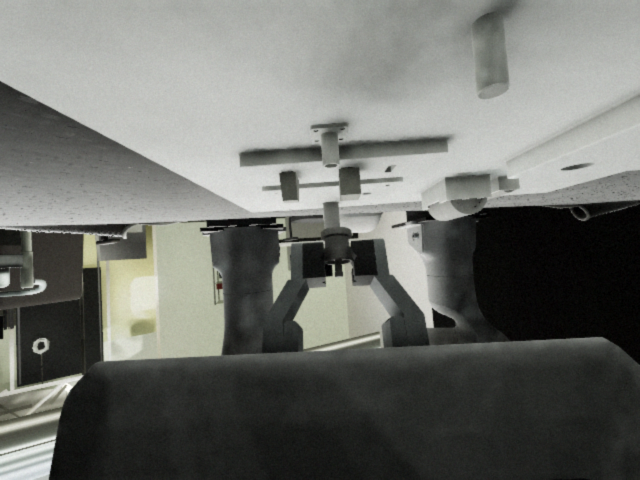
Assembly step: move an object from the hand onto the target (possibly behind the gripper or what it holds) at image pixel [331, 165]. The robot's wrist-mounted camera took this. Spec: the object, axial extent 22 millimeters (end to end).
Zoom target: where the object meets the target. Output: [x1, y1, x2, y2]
[240, 130, 400, 290]
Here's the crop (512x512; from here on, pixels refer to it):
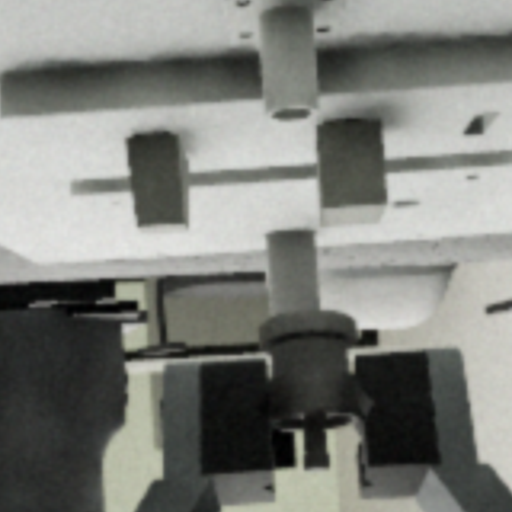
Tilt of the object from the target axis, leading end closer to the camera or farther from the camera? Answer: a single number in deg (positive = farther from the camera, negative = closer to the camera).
14
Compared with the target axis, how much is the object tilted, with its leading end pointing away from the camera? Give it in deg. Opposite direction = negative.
14
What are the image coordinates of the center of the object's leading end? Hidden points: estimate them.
[307, 324]
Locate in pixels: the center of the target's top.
[291, 114]
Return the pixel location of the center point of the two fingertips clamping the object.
[310, 361]
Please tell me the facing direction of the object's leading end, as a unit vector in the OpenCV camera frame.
[-0.05, -0.96, 0.29]
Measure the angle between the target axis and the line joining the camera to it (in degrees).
74
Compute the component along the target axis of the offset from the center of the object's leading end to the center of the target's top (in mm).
32
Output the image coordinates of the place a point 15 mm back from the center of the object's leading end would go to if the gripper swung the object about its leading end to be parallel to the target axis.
[314, 425]
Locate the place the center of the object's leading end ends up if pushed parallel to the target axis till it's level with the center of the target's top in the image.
[293, 114]
